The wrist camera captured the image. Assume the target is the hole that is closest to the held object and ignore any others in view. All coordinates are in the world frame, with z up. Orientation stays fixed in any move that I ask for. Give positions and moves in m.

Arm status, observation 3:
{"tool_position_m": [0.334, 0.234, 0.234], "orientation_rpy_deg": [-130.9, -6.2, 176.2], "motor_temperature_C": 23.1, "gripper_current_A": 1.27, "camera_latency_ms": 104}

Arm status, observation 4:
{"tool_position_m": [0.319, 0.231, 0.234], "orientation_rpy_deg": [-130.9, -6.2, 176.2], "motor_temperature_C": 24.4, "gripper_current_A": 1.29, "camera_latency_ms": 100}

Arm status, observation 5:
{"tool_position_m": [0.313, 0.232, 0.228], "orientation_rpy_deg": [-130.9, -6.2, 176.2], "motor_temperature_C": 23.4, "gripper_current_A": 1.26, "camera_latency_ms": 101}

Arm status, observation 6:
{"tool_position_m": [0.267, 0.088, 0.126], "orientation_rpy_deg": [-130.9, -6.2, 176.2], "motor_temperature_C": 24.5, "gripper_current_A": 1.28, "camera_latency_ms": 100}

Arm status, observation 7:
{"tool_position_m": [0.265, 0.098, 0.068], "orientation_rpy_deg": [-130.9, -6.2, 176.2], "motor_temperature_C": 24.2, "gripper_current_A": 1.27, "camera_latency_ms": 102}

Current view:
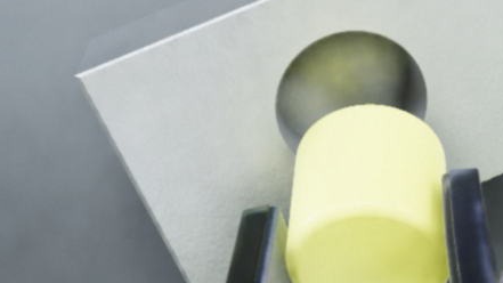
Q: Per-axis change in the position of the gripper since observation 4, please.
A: [-0.054, -0.133, -0.166]
